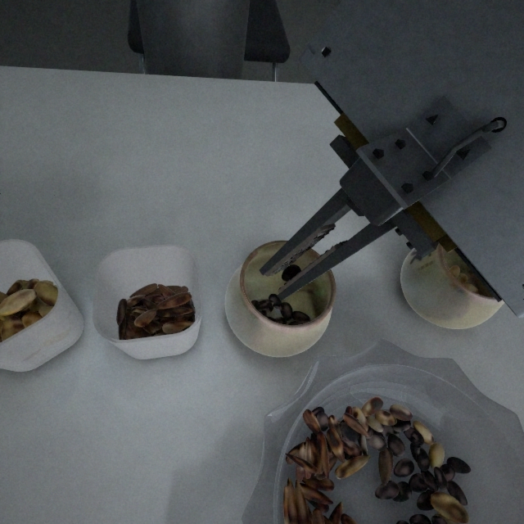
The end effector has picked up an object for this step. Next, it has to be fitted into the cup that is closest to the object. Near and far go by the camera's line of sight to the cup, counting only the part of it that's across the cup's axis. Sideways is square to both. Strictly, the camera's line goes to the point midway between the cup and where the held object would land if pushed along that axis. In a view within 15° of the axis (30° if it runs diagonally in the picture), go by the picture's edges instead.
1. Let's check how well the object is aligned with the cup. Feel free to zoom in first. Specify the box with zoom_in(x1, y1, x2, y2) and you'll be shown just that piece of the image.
zoom_in(210, 180, 370, 340)
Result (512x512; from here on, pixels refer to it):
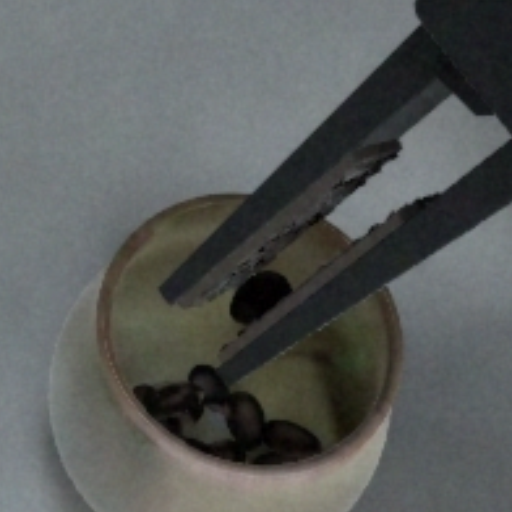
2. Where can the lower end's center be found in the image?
(258, 301)
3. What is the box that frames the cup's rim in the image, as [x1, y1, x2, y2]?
[110, 200, 393, 464]
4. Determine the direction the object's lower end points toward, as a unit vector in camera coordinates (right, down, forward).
[-0.16, 0.38, 0.91]
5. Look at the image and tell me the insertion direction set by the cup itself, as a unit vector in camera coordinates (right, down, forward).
[-0.15, 0.47, 0.87]
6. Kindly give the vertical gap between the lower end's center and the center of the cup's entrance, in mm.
6.1
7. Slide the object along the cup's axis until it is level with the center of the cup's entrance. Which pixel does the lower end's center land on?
(252, 314)
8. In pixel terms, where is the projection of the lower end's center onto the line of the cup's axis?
(260, 312)
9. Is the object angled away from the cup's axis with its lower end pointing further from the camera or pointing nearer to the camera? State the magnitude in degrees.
5° further
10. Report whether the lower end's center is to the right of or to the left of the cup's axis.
left
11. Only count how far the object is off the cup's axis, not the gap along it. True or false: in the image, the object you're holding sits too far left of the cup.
True
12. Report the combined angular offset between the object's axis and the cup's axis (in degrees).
6
